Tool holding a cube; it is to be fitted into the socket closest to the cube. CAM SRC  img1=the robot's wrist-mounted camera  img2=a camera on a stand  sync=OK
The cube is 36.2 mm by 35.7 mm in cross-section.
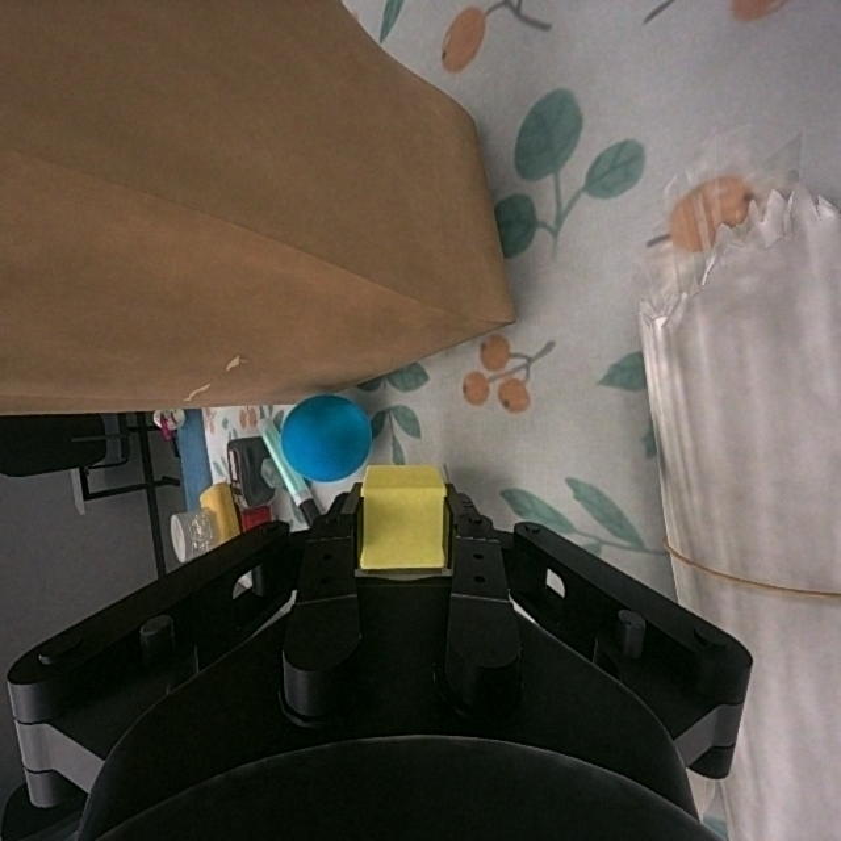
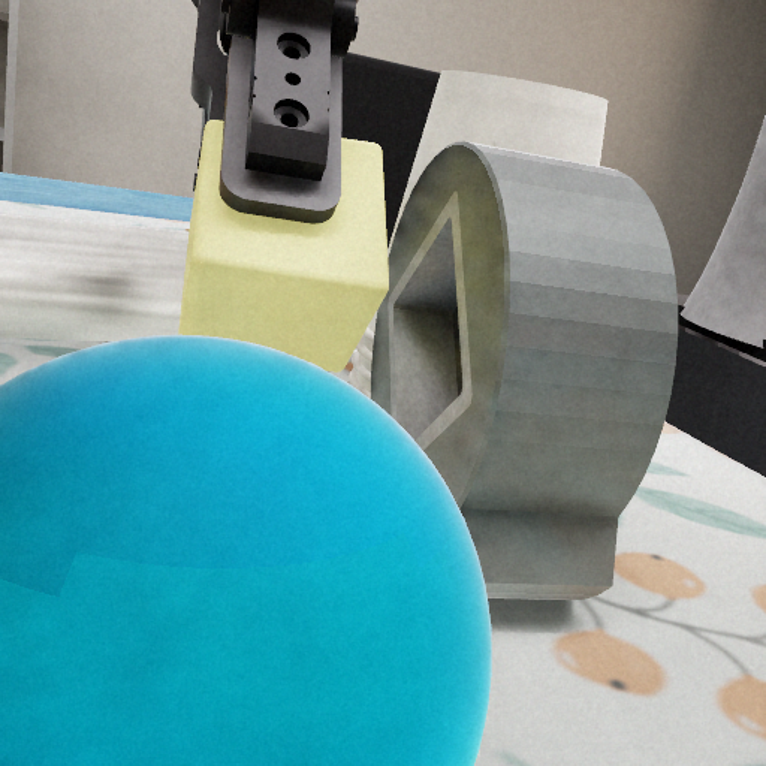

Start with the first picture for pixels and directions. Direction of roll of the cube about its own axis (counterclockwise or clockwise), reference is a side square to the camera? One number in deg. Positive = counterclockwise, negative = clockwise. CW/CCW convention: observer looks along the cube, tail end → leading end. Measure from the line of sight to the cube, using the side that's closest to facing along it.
2

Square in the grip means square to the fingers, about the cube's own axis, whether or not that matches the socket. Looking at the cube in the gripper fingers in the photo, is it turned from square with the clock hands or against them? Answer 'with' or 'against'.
against

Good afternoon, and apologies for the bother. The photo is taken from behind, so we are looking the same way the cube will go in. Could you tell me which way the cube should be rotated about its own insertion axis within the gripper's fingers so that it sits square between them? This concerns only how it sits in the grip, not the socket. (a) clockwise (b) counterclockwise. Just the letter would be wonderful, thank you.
a

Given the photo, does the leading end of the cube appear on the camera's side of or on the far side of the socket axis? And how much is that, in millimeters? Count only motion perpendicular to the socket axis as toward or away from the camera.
17 mm to the camera's side

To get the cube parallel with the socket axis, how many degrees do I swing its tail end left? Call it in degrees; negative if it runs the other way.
0
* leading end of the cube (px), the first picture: [402, 547]
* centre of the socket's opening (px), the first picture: [403, 552]
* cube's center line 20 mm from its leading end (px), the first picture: [402, 507]
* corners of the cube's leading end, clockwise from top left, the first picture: [367, 530], [434, 529], [445, 568], [360, 570]
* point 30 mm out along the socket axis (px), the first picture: [404, 500]
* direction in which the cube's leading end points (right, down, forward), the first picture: [-0.02, 0.99, 0.14]
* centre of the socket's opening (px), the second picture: [423, 342]
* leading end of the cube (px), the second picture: [362, 263]
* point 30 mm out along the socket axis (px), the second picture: [281, 326]
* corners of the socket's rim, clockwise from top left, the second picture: [451, 213], [463, 391], [398, 457], [392, 305]
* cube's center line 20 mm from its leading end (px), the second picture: [269, 250]
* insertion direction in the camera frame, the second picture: [0.96, 0.09, 0.27]
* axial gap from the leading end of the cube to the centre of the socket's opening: 13 mm
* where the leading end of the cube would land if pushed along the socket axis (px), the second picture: [420, 271]
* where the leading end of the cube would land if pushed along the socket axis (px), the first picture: [401, 572]

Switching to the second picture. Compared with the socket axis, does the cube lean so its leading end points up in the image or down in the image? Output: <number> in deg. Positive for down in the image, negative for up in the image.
0

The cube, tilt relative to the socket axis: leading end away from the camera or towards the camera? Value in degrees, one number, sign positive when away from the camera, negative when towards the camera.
0
